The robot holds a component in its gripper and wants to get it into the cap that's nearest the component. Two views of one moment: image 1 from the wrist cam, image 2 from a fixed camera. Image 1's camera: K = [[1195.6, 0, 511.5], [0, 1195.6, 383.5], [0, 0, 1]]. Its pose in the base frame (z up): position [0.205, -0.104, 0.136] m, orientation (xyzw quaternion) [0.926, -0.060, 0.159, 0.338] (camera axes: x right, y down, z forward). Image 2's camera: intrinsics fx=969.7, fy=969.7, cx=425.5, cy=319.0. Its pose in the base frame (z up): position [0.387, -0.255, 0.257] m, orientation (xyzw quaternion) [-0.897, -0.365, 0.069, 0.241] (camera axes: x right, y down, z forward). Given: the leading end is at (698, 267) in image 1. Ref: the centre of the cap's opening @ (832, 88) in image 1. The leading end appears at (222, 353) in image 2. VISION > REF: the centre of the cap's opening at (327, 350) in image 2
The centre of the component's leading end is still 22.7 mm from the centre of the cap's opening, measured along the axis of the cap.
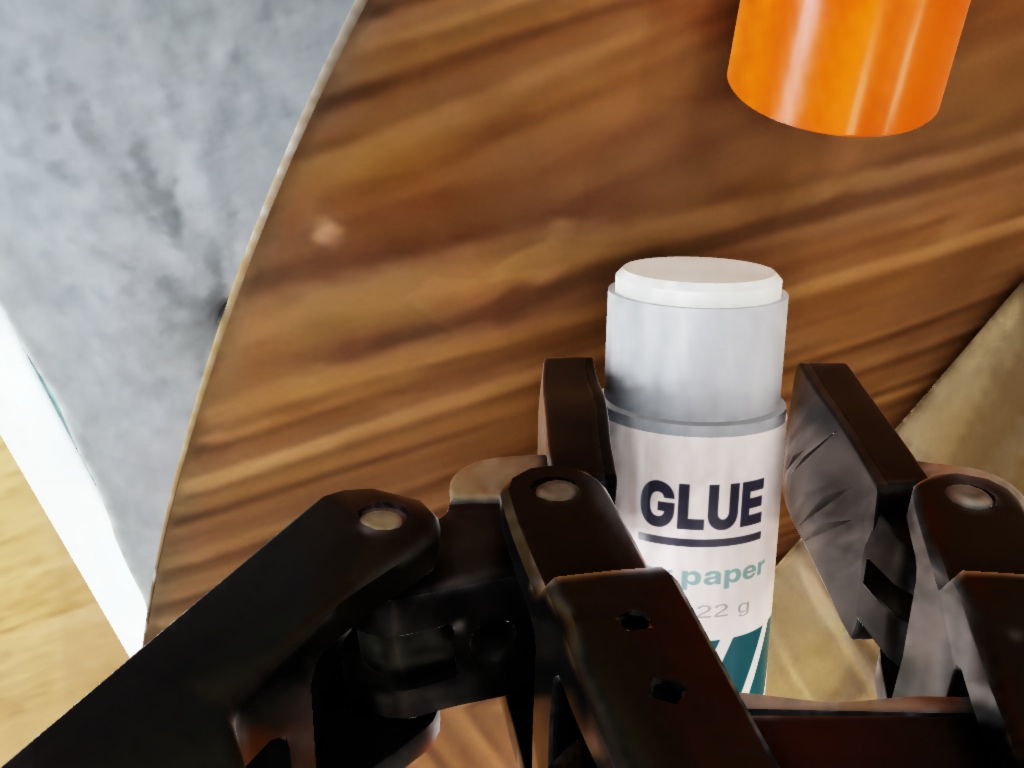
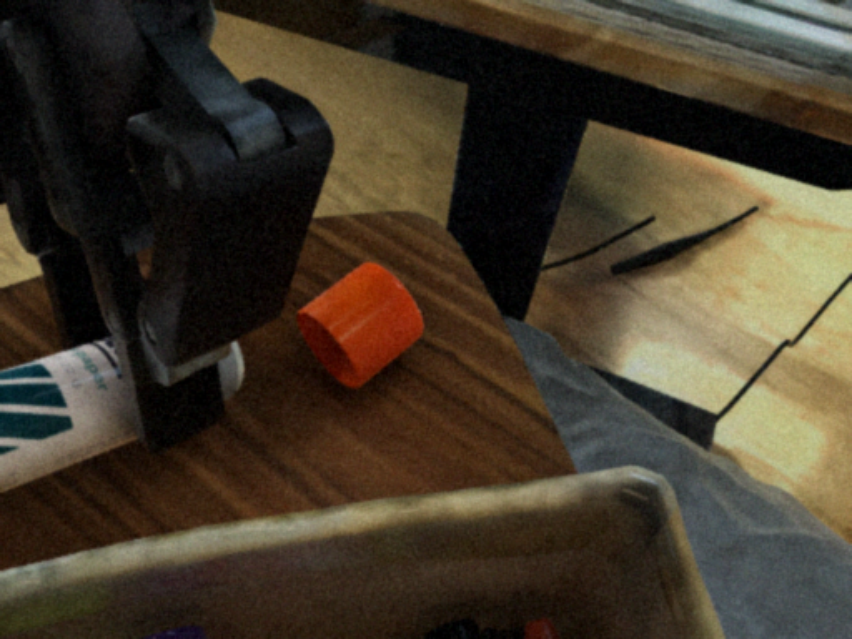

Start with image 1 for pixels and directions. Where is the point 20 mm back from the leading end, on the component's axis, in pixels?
(691, 408)
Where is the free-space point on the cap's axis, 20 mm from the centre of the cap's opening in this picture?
(802, 221)
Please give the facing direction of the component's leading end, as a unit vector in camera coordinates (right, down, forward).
[0.01, -0.96, -0.27]
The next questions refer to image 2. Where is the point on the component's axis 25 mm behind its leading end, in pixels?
(140, 382)
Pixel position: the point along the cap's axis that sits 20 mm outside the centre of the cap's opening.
(271, 394)
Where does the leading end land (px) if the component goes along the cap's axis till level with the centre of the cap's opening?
(287, 305)
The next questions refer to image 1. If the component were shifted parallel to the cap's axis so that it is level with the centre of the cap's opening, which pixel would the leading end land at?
(724, 114)
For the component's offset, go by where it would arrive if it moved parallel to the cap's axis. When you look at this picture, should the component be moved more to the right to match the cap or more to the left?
right
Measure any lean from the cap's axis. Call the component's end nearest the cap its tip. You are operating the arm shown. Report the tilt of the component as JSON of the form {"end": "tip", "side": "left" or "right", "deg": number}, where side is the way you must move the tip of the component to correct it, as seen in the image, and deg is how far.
{"end": "tip", "side": "right", "deg": 7.4}
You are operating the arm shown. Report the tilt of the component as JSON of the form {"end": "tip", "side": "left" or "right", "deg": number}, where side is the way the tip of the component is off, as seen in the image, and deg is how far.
{"end": "tip", "side": "left", "deg": 7.4}
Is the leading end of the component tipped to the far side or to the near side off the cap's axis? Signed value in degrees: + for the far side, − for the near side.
+22.5
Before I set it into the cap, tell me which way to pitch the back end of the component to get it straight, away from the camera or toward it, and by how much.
Away from the camera by 22.5°
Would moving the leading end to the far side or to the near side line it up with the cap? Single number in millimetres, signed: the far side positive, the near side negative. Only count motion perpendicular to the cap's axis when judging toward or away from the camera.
+12.3
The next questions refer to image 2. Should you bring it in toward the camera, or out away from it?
In toward the camera
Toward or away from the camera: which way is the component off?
Away from the camera
